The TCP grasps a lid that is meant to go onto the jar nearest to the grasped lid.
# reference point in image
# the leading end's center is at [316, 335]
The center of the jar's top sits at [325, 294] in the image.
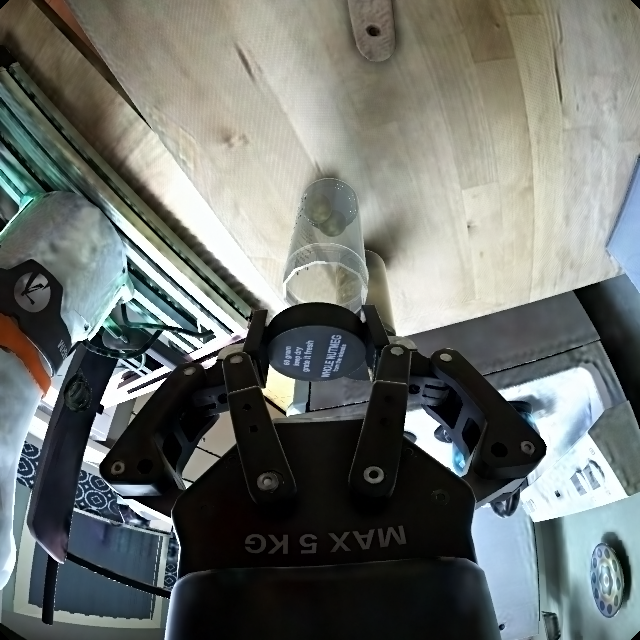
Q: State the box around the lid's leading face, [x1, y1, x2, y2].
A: [267, 301, 364, 362]
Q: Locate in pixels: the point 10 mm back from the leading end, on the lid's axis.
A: [316, 351]
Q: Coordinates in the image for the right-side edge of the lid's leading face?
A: [365, 335]
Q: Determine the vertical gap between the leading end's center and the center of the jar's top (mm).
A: 16.4
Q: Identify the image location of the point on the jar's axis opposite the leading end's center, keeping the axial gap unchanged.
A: [324, 318]
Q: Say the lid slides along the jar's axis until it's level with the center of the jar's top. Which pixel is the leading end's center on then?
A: [317, 312]
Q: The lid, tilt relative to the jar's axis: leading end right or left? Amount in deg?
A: 4° left
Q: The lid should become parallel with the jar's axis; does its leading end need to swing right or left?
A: Right
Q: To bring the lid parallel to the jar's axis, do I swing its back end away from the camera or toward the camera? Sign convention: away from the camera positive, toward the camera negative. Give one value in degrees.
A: -1
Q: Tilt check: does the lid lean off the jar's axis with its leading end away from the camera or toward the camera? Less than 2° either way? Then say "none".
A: none
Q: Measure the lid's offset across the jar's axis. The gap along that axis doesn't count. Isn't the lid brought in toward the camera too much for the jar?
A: No
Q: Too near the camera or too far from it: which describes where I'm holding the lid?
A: Too far from it.
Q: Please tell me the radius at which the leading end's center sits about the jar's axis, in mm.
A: 14.0
